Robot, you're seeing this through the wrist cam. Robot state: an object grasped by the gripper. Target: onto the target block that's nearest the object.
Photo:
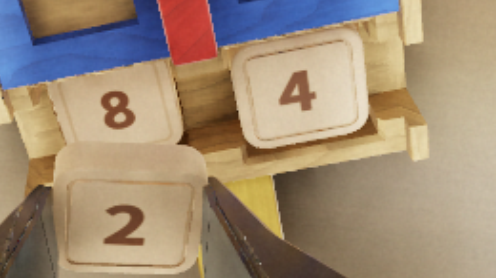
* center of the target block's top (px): [116, 109]
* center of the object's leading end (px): [127, 195]
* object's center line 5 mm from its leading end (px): [127, 215]
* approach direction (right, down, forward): [-0.01, -0.48, 0.88]
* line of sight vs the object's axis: 46.1°
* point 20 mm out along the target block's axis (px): [115, 164]
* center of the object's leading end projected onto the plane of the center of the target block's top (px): [125, 102]
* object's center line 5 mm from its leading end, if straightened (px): [127, 213]
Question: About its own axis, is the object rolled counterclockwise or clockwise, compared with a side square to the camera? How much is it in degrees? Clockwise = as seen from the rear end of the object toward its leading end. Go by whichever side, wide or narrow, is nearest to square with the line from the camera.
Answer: 5.0° clockwise
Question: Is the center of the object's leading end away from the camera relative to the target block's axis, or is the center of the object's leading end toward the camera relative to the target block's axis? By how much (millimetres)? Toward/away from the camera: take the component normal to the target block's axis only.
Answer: 2 mm toward
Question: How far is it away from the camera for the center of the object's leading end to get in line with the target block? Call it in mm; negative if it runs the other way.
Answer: 2
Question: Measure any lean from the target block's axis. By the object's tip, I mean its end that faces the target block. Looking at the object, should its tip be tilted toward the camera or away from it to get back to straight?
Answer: away
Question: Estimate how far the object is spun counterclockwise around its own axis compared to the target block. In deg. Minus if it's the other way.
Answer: -16.9
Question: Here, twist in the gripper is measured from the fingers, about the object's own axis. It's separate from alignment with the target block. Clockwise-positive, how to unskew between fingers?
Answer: -6.5°
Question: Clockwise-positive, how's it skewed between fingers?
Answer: +6.5°
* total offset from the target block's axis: 3 mm
